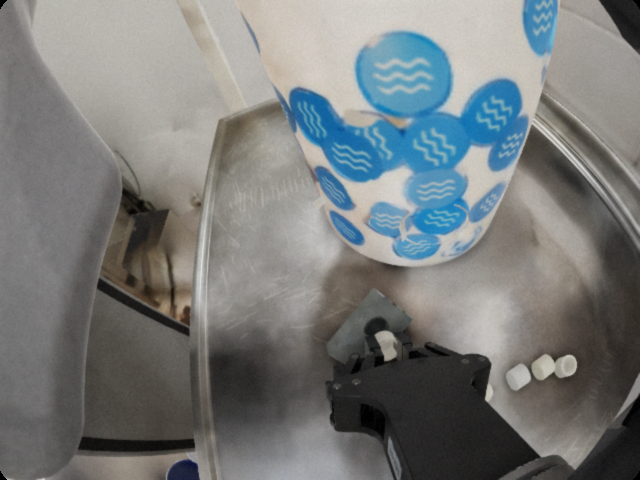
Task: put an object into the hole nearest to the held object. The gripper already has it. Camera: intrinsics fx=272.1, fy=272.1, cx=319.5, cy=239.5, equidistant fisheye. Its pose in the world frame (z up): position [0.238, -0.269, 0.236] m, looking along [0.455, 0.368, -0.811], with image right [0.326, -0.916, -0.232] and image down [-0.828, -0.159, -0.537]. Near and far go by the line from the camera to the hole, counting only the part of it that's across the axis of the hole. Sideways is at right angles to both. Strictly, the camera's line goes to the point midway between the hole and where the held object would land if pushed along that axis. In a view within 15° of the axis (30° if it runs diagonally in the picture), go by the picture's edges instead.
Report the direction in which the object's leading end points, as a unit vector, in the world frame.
[0.55, 0.41, -0.73]

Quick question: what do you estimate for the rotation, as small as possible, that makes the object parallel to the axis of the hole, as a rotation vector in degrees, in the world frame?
[1, 2, 2]

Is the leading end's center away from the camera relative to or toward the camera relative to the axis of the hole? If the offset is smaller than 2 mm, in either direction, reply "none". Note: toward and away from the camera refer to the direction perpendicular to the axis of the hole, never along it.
away

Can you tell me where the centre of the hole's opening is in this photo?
[376, 329]

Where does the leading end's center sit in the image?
[382, 341]

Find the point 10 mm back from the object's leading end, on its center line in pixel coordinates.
[385, 347]

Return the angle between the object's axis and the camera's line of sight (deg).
32 degrees

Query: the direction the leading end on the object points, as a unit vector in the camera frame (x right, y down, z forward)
[-0.03, -0.13, 0.99]

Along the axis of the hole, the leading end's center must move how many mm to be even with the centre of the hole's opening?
0.6 mm

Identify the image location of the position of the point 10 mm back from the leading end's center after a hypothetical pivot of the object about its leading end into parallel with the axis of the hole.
[386, 347]

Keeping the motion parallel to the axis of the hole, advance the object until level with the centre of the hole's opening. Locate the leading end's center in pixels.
[382, 340]
